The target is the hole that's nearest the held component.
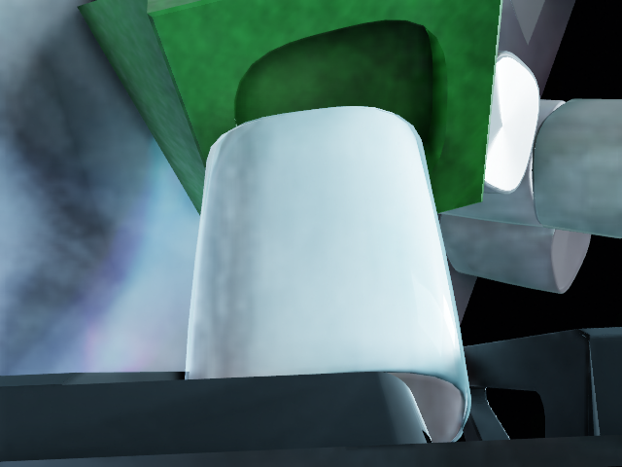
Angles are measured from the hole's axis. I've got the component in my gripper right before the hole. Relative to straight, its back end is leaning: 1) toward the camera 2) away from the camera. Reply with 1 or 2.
2
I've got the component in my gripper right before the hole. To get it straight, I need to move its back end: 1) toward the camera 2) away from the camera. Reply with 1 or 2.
1
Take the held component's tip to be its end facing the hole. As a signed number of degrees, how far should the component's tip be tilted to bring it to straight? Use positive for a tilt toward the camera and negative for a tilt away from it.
-5°
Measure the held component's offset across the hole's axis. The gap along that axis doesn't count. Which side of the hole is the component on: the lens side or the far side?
the far side
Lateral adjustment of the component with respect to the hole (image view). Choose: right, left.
Right
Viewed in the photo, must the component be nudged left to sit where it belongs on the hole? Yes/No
No
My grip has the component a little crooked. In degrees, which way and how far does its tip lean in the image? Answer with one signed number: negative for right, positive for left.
-12°
